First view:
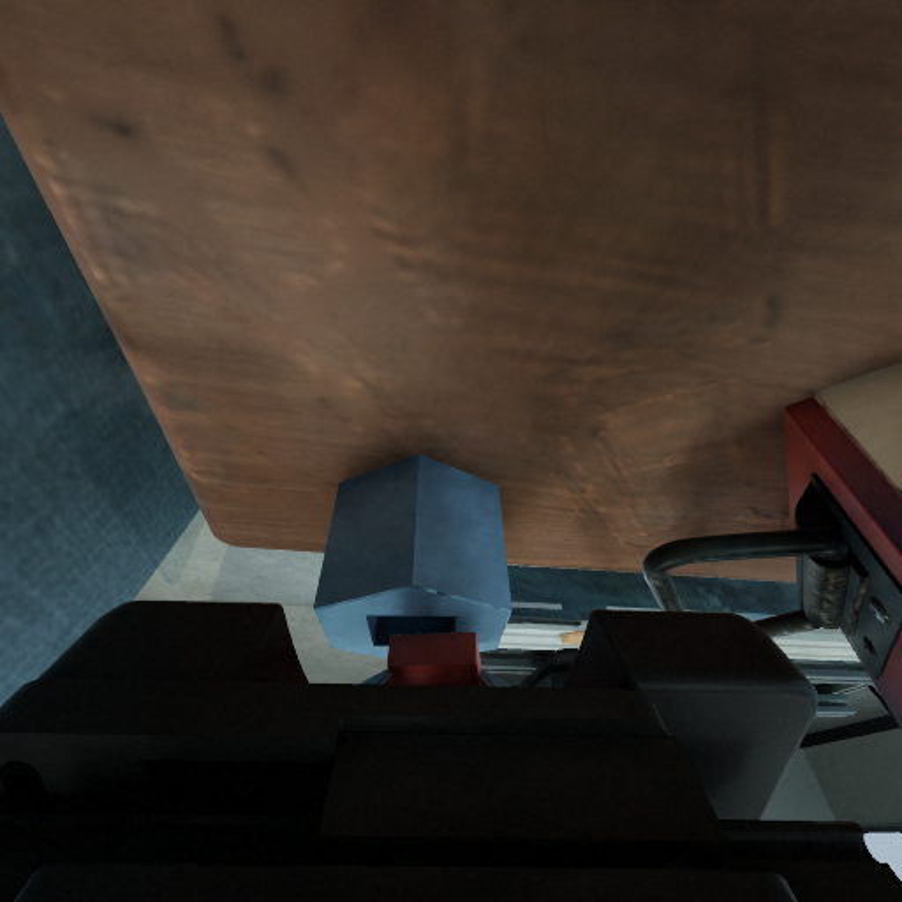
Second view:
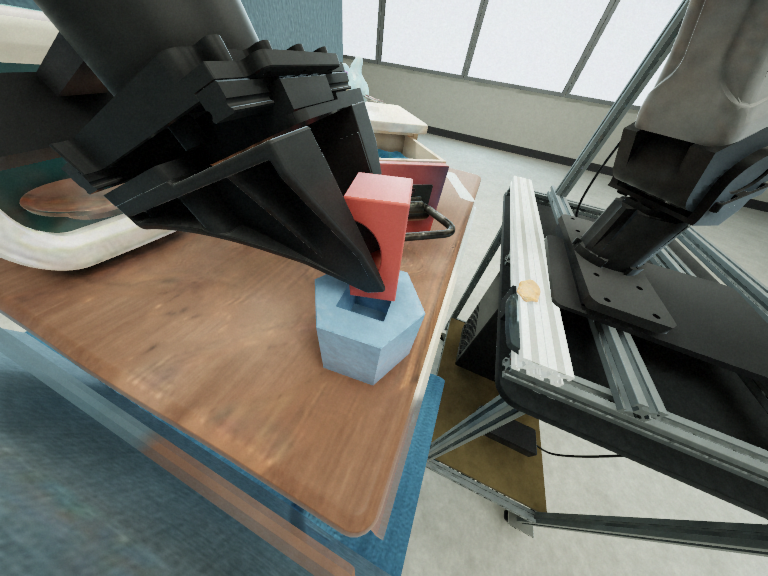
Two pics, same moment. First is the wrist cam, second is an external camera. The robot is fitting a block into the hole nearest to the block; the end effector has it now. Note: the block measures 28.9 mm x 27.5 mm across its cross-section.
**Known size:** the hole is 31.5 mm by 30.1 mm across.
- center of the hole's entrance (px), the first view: (414, 632)
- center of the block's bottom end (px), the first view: (437, 648)
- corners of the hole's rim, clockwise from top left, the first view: (365, 615), (461, 616), (456, 646), (373, 645)
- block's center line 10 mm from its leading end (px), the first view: (436, 678)
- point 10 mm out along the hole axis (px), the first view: (412, 662)
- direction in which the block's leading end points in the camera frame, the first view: [0.01, -0.71, 0.71]
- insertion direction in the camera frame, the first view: [-0.01, -0.74, 0.67]
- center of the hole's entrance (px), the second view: (368, 295)
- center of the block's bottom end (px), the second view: (376, 282)
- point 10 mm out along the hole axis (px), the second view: (369, 284)
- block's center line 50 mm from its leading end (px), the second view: (380, 208)
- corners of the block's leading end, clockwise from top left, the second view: (359, 264), (399, 270), (394, 302), (349, 295)
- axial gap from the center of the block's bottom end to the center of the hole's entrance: 4.9 mm
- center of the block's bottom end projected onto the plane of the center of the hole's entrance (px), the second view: (375, 287)
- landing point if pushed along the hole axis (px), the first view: (437, 634)

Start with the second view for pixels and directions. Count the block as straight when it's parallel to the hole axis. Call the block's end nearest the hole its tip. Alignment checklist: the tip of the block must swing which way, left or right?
left

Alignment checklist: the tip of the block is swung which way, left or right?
right

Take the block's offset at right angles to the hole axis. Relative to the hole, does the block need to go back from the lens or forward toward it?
Forward toward the lens, 7.7 mm.

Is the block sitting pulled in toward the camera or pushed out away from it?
Pushed out away from the camera, 7.7 mm.

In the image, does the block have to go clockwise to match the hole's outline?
Yes.

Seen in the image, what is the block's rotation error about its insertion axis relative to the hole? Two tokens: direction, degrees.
anticlockwise 8.9
